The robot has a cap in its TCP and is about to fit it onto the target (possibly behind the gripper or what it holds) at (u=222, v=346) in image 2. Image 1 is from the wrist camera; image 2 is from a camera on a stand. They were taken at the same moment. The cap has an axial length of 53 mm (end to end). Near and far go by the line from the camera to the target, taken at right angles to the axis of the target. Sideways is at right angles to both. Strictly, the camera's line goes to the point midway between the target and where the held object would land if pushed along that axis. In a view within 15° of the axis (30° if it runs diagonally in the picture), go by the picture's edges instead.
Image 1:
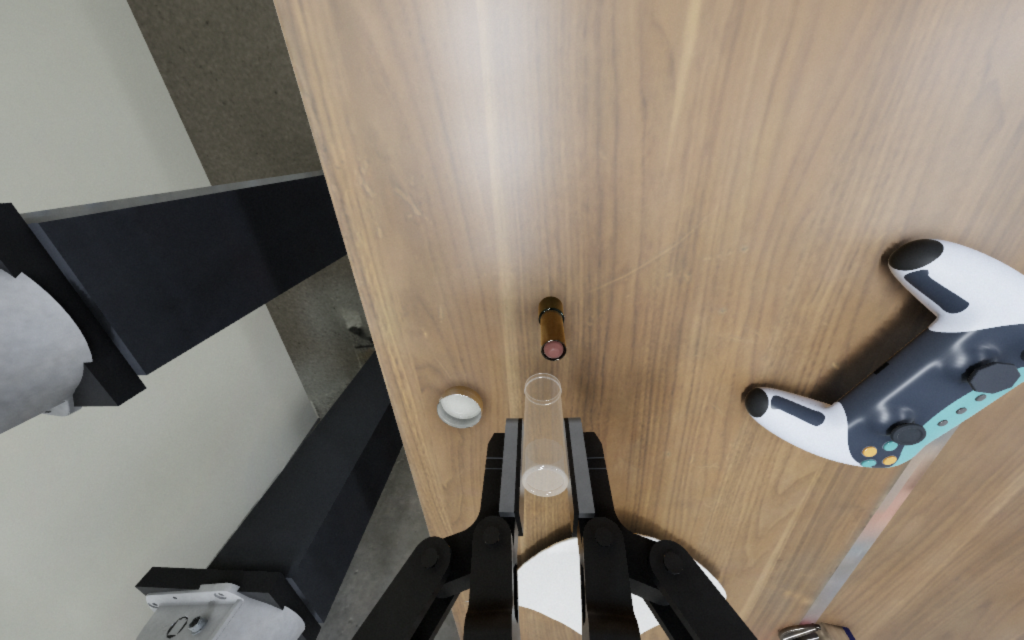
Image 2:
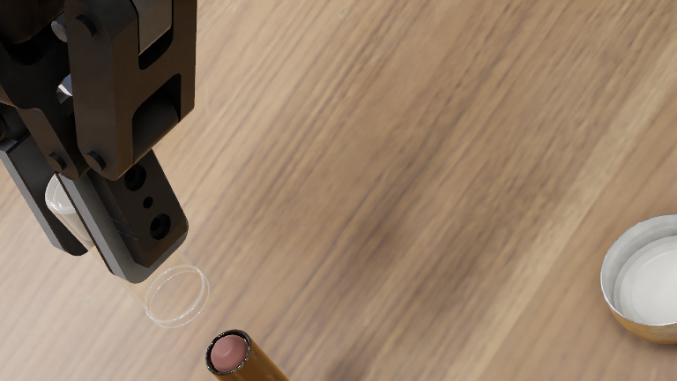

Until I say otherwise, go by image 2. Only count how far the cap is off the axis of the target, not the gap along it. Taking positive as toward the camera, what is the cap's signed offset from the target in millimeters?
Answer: +7.0 mm
